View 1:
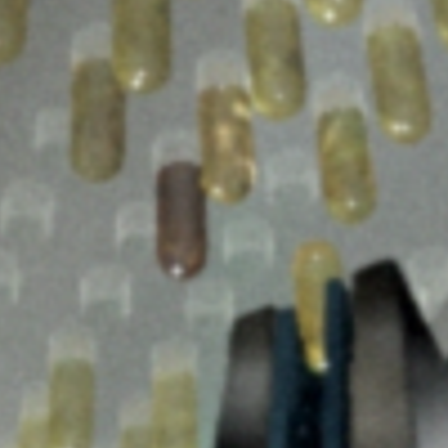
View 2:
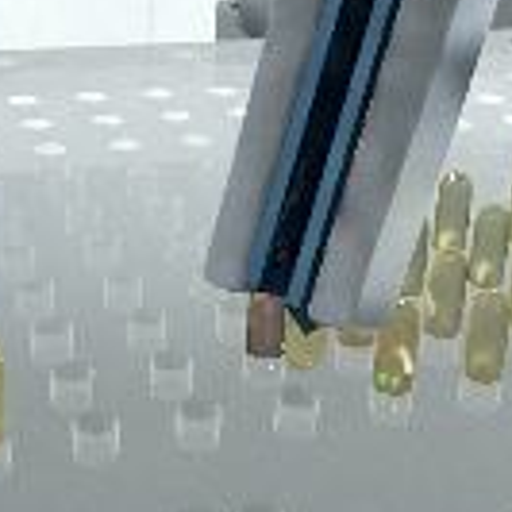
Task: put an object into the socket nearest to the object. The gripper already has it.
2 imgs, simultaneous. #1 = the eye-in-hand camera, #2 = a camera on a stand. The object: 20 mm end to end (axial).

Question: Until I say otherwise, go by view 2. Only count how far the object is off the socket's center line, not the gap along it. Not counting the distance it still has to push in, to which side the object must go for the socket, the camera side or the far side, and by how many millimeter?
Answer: To the far side, 3.1 mm.
